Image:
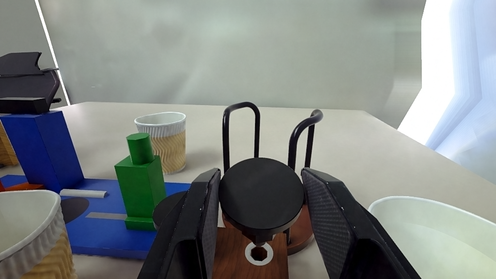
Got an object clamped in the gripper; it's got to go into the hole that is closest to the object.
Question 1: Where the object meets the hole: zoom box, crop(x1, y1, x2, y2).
crop(200, 160, 310, 270)
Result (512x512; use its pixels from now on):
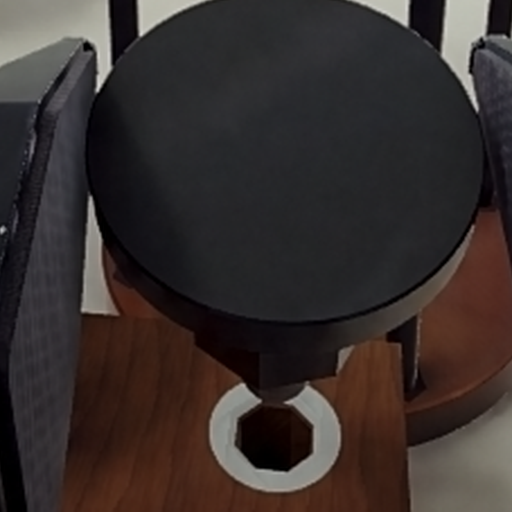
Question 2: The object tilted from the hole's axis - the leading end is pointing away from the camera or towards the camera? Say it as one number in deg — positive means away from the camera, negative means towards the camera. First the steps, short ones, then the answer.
If it were straight, the object would be seen about 43° from end-on
It's seen about 23° from end-on
Its upper end leans 43 - 23 = 20° towards the camera, so its leading end points away from the camera
Answer: +20
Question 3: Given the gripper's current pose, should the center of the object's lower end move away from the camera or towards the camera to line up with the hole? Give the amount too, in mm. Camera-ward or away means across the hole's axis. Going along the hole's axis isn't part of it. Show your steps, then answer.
Leading end at [274, 377], hole at [274, 430]
Gap along the axis ≈ 17.4 mm
Pushed straight in, it lands at [272, 467]
Its miss has a component of 36.2 px towards the camera
Scale that way ≈ 5.93 px/mm
Offset = 36.2 / 5.93 = 6.1 mm
Answer: 6.1 mm away
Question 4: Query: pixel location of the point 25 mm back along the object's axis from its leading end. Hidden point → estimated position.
[277, 290]
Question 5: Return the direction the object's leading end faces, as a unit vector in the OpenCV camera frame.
[0.02, 0.76, 0.65]
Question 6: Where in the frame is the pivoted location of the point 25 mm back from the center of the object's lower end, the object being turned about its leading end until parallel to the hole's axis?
[278, 233]
